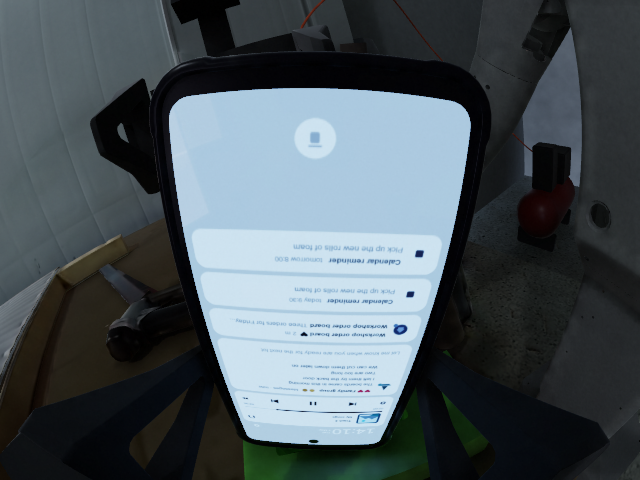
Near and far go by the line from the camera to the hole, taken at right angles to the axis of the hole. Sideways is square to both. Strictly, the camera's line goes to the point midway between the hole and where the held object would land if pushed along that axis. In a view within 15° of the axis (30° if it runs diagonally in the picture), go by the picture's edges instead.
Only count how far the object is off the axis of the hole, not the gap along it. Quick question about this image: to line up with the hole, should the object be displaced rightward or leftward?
It should be displaced rightward.
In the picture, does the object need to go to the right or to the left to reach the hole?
It needs to go to the right.
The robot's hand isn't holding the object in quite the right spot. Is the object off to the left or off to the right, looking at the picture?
It's off to the left.
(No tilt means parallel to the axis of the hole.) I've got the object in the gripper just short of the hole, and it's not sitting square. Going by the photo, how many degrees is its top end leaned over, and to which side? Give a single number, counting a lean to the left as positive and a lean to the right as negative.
-13°
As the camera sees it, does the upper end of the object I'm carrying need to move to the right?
No
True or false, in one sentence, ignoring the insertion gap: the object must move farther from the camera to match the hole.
True, it must move farther from the camera.
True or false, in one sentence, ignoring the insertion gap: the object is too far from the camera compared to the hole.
False, it is not too far from the camera.
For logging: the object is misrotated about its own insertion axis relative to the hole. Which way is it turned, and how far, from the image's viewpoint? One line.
clockwise 13 degrees
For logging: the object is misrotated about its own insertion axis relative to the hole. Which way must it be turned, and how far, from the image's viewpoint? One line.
counterclockwise 13 degrees
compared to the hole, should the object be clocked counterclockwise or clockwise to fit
counterclockwise
